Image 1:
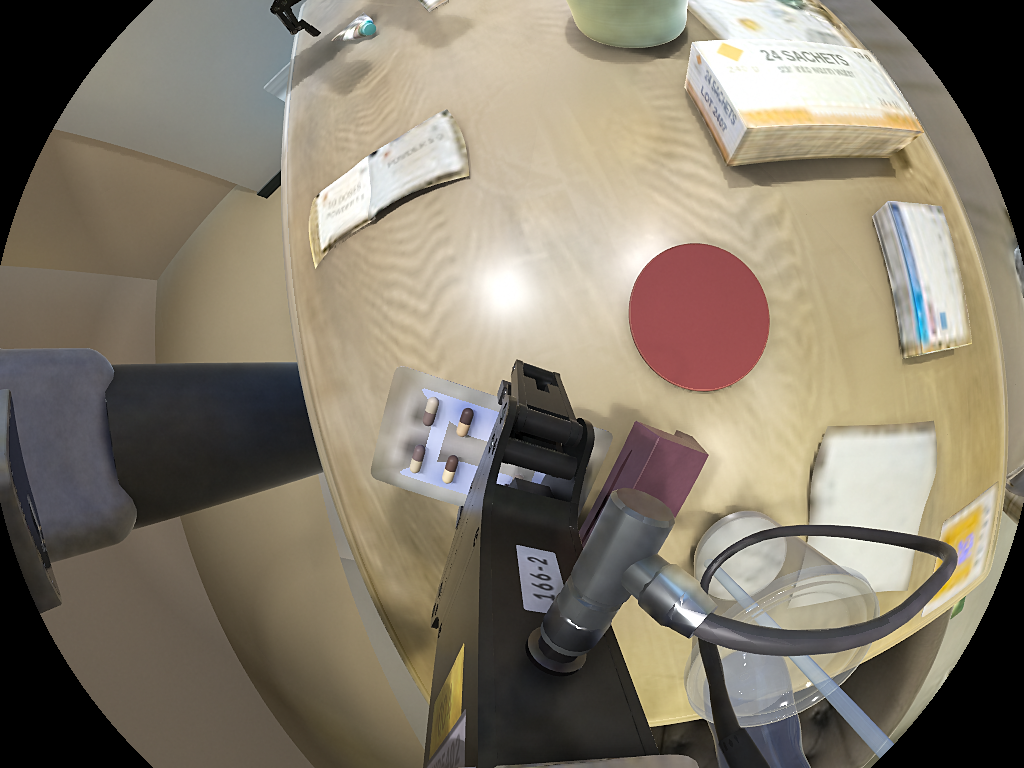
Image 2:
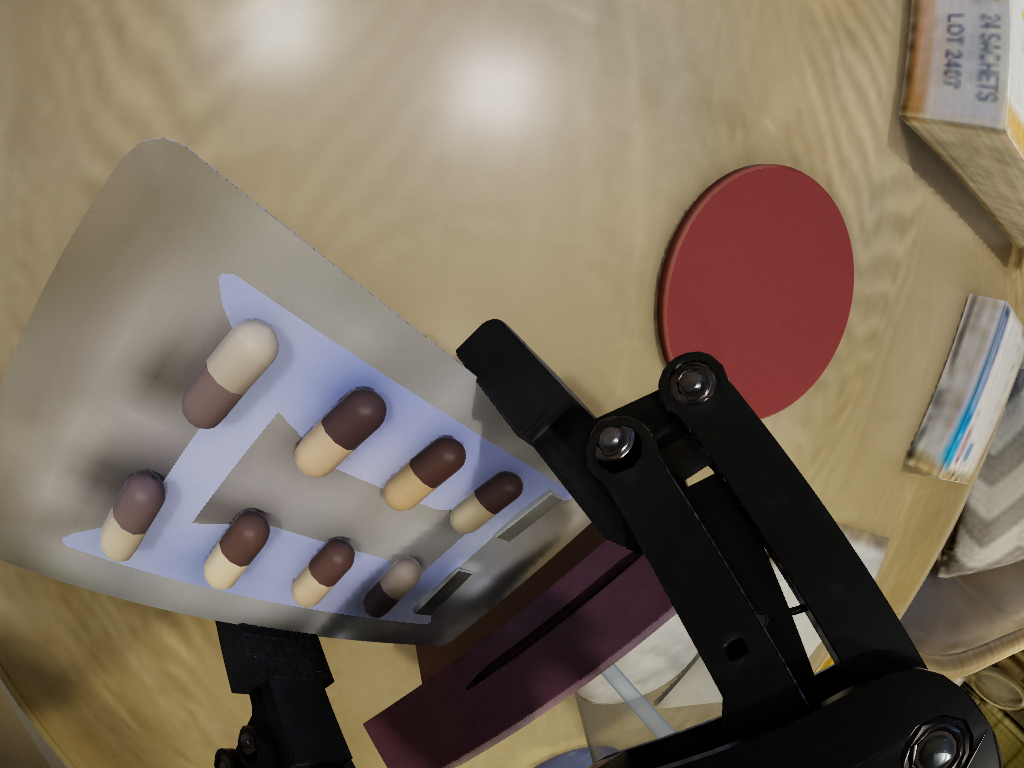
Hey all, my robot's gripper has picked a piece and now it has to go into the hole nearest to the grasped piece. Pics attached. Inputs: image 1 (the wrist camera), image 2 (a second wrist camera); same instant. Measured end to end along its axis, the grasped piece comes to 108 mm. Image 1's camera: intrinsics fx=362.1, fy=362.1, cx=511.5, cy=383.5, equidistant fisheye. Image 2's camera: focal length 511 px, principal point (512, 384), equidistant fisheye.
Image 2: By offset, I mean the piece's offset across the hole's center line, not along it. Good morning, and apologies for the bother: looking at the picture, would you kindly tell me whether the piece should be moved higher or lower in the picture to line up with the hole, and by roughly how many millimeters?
Lower, by 10.5 mm
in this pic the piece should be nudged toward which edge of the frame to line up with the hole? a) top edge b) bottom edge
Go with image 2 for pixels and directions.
b
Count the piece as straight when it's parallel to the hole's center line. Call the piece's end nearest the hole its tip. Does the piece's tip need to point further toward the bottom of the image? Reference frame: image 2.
No
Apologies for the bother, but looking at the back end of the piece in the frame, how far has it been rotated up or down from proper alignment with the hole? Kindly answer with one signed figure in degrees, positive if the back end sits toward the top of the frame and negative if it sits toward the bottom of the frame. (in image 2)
+3°
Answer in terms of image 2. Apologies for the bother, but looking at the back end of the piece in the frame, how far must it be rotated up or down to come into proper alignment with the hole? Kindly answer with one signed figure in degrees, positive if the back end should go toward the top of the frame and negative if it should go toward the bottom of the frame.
-3°
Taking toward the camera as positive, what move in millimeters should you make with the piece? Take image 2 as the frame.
5.5 mm
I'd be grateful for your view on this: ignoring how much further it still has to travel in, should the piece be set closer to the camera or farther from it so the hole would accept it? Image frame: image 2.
closer
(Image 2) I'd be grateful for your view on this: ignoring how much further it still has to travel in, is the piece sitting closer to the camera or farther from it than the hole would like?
farther
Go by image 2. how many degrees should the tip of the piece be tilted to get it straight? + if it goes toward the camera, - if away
-7°
